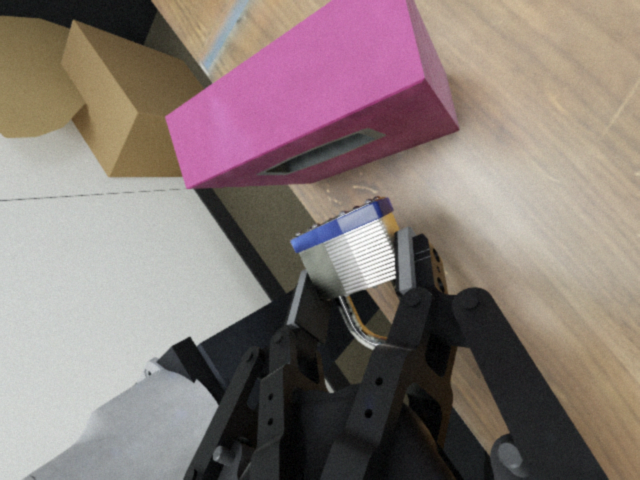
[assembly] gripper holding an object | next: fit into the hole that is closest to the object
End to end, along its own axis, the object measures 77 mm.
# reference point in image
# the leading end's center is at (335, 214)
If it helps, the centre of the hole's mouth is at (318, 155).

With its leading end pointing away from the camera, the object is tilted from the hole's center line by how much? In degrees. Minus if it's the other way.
2
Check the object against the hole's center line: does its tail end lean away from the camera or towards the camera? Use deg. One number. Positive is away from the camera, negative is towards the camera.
-2
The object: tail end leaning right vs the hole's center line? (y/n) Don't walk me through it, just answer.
yes
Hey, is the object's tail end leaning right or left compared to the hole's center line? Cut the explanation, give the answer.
right
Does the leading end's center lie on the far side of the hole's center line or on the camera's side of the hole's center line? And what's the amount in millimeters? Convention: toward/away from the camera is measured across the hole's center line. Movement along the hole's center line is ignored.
Unclear from this view: somewhere between 13.0 mm to the camera's side and 2.0 mm to the camera's side. A closer look or another angle would help.
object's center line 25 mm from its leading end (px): (355, 259)
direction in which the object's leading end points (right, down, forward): [-0.41, -0.91, -0.02]
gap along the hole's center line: 31.8 mm
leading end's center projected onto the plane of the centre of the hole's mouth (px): (319, 153)
